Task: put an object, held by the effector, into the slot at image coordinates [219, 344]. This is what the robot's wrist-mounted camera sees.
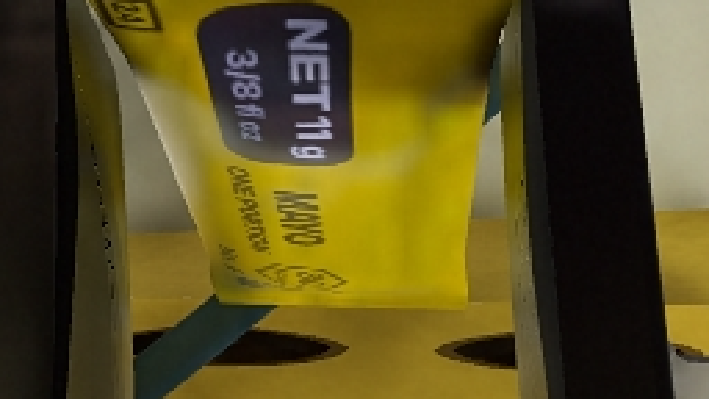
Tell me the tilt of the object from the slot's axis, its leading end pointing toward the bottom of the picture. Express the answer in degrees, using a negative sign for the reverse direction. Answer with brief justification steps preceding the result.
Leading end at (342, 304)
50 mm back along its center line: (326, 178)
If it were straight, that would be at (273, 205)
The difference has a component of 25.8 px toward the top of the picture
At about 10.69 px/mm, that's 25.8 / 10.69 = 2.4 mm
Its back end leans asin(2.4 / 50) = 3° that way, so its leading end points toward the bottom of the picture
Answer: 3
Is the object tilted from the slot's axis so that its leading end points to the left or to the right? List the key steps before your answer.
Leading end at (342, 304)
50 mm back along its center line: (326, 178)
If it were straight, that would be at (273, 205)
The difference has a component of 52.5 px to the right
At about 10.9 px/mm, that's 52.5 / 10.9 = 4.8 mm
Its back end leans asin(4.8 / 50) = 6° that way, so its leading end points to the left
Answer: left
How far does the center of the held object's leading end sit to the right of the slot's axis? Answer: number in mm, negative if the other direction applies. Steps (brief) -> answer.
Leading end at (342, 304), slot at (219, 344)
Gap along the axis ≈ 29.5 mm
Pushed straight in, it lands at (369, 343)
Its miss has a component of 149.6 px to the right
Scale that way ≈ 7.27 px/mm
Offset = 149.6 / 7.27 = 20.6 mm
Answer: 20.6
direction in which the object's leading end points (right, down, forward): [0.03, 0.32, 0.95]
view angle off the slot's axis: 14°
